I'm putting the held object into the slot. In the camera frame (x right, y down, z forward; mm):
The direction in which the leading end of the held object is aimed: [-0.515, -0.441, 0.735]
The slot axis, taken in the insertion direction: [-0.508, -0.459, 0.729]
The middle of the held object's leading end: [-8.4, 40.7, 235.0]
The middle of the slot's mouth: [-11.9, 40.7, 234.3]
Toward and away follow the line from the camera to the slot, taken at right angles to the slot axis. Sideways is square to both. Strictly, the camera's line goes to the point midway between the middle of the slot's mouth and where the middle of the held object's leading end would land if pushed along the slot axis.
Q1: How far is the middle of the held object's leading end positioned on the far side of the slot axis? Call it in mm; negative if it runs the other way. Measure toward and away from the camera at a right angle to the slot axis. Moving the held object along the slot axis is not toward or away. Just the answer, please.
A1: 1.8
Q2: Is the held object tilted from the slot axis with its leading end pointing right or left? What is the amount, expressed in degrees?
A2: left, 1 degree
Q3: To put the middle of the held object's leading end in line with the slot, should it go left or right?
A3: left
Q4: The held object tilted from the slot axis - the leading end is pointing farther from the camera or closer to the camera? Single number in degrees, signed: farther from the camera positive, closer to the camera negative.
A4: 1
